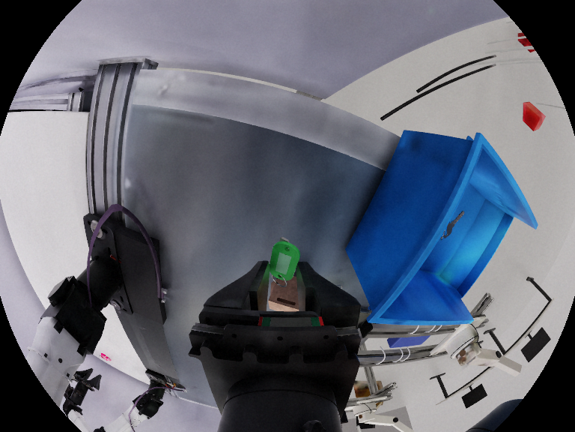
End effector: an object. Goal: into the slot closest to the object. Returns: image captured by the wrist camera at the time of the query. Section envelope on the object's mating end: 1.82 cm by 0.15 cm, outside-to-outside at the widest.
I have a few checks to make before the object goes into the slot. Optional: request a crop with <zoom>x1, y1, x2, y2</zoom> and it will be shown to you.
<zoom>240, 230, 340, 330</zoom>
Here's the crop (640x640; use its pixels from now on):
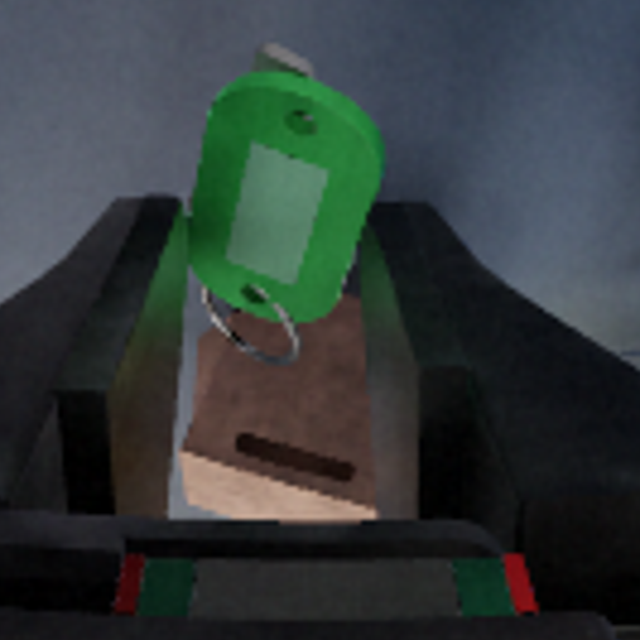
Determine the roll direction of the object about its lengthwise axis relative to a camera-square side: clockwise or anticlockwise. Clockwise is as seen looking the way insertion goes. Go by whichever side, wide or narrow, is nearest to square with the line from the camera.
clockwise
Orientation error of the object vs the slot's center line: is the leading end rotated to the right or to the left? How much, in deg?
left, 7°
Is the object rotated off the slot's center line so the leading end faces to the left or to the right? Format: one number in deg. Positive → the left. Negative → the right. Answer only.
7
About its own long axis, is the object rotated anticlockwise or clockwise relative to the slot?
clockwise
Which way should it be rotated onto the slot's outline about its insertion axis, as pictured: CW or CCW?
CCW
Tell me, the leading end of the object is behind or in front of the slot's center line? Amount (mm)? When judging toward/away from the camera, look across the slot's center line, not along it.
behind, 4.6 mm
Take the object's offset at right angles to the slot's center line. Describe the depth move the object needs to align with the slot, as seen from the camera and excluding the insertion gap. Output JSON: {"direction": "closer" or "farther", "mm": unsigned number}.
{"direction": "closer", "mm": 4.6}
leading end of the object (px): (242, 347)
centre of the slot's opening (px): (293, 458)
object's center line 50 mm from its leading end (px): (286, 142)
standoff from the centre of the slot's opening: 31.6 mm
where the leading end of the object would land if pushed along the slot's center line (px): (247, 434)
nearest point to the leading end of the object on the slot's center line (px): (295, 374)
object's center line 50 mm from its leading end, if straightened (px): (232, 148)
